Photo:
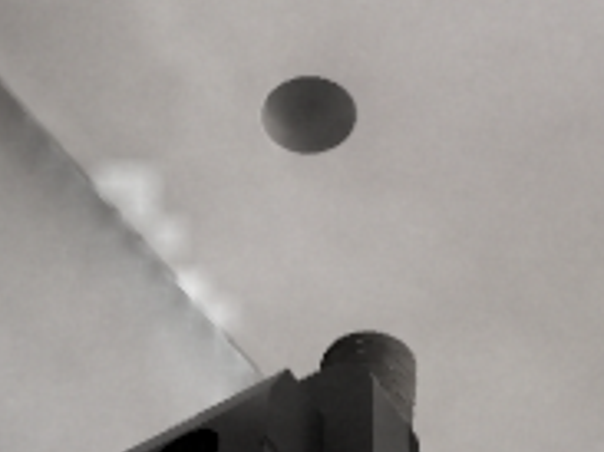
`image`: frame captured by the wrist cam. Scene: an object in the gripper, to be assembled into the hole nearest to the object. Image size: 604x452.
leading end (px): (368, 367)
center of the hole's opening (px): (308, 116)
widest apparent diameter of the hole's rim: 93 px
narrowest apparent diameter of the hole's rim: 75 px
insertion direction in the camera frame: [-0.05, -0.54, 0.84]
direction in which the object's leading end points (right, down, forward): [0.08, -0.50, 0.86]
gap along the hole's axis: 29.7 mm
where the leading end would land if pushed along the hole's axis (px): (353, 156)
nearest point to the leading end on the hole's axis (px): (317, 324)
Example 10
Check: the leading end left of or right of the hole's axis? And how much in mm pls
right, 4.1 mm
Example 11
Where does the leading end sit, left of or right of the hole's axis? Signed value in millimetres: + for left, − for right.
-4.1
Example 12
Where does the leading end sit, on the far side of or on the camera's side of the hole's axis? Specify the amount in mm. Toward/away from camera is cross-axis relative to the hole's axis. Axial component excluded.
far side, 5.2 mm
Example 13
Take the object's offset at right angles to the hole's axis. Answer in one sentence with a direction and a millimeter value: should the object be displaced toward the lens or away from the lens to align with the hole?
It should be displaced 5.2 mm toward the lens.
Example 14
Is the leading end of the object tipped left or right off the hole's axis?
right
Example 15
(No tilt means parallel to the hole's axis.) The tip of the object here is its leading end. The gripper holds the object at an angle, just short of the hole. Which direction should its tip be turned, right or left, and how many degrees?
Left, 7 degrees
